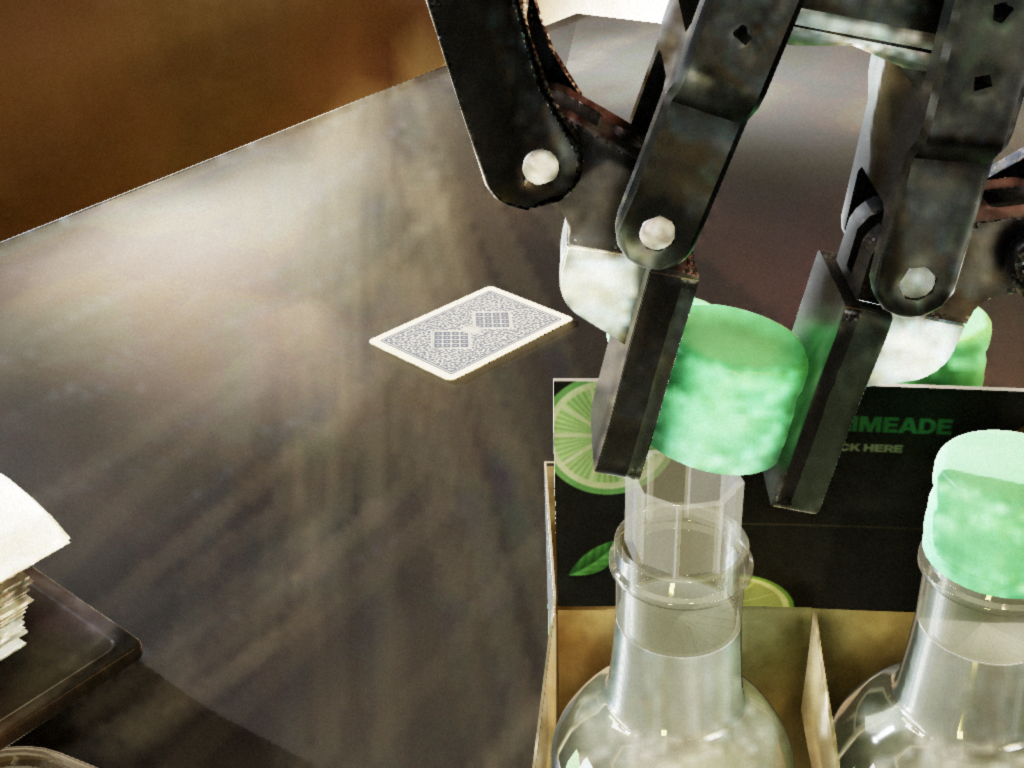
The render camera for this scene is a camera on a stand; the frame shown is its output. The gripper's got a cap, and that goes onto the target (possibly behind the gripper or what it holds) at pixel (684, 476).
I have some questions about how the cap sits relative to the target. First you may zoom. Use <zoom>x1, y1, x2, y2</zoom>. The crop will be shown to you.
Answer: <zoom>570, 290, 860, 580</zoom>
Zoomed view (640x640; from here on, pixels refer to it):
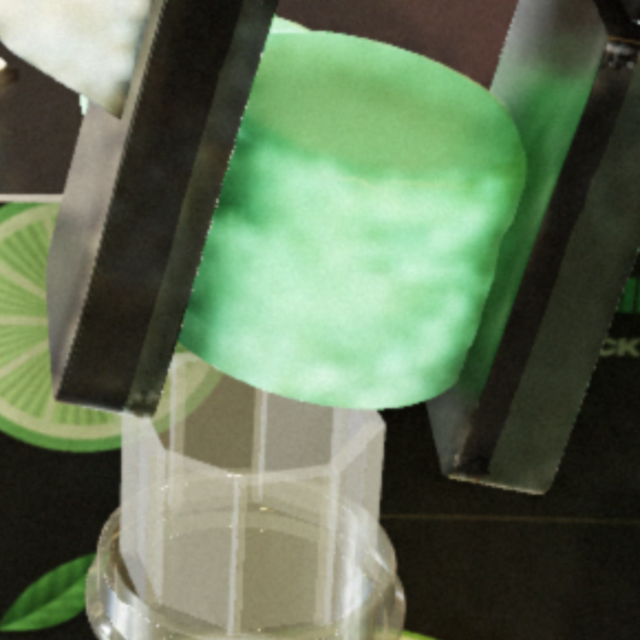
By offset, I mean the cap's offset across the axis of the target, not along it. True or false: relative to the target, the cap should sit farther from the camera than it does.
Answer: True
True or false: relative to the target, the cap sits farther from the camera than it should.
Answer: False
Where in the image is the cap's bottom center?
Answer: (303, 316)
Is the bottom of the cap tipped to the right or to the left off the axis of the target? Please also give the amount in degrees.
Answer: 12° left
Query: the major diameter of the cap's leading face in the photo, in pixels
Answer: 336
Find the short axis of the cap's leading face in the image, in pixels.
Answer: 160
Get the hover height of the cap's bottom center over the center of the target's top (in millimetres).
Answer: 10
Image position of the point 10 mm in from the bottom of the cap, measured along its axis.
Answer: (337, 203)
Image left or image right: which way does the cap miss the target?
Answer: Image right
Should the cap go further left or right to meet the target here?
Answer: left
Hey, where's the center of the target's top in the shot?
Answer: (252, 411)
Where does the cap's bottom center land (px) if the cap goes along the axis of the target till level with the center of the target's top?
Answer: (297, 423)
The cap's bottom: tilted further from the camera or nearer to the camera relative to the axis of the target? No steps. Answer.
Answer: nearer
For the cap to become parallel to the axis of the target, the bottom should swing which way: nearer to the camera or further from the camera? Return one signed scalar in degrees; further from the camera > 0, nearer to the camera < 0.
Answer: 2
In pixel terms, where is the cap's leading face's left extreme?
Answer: (141, 278)
